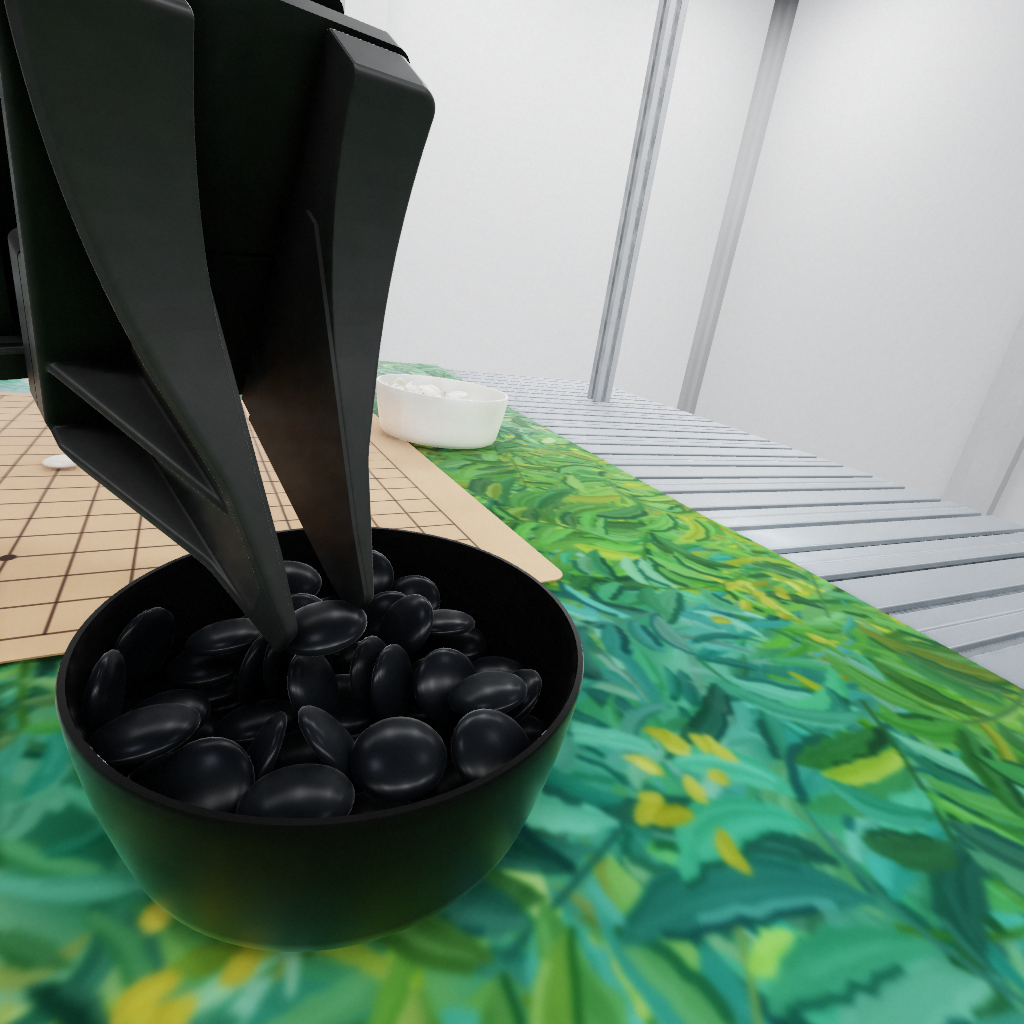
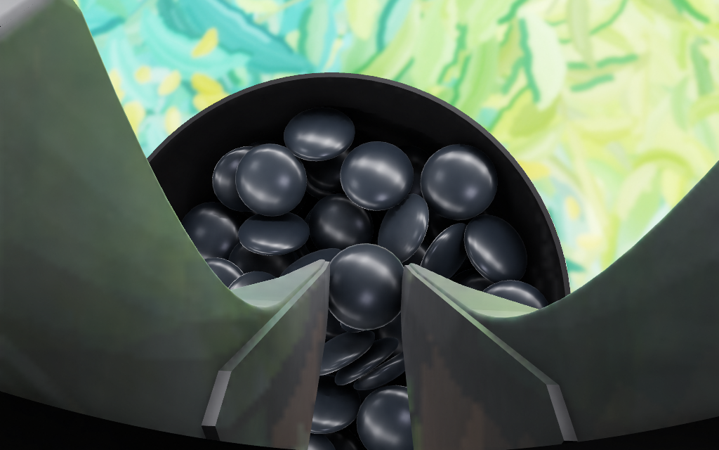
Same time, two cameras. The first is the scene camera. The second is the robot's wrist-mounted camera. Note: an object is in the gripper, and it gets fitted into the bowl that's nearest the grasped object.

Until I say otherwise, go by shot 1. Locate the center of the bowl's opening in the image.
(354, 618)

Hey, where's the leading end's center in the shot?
(324, 631)

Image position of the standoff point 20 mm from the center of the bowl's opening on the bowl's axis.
(356, 554)

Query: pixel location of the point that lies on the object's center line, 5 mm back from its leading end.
(321, 615)

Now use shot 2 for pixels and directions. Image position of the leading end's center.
(365, 286)

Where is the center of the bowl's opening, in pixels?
(320, 301)

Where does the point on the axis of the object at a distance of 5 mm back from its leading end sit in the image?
(366, 286)

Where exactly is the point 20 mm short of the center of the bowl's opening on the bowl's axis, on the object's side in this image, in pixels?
(306, 299)

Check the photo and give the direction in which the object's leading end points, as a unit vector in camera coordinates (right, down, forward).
[-0.06, 0.11, 0.99]

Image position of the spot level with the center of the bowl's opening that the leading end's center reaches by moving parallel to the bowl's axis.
(366, 286)

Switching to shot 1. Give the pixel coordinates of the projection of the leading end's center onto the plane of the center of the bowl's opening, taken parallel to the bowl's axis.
(323, 641)

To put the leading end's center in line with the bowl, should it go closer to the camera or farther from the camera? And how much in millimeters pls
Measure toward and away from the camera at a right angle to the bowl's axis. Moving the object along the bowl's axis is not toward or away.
farther, 10.2 mm

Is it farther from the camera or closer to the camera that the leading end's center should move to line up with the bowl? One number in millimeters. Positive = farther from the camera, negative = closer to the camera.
+10.2

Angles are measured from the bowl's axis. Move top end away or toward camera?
away

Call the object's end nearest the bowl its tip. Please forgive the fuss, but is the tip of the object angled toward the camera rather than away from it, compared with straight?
No

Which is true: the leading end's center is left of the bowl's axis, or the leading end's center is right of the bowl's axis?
left

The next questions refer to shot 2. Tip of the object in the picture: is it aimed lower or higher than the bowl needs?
higher

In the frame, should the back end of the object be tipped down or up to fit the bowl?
up
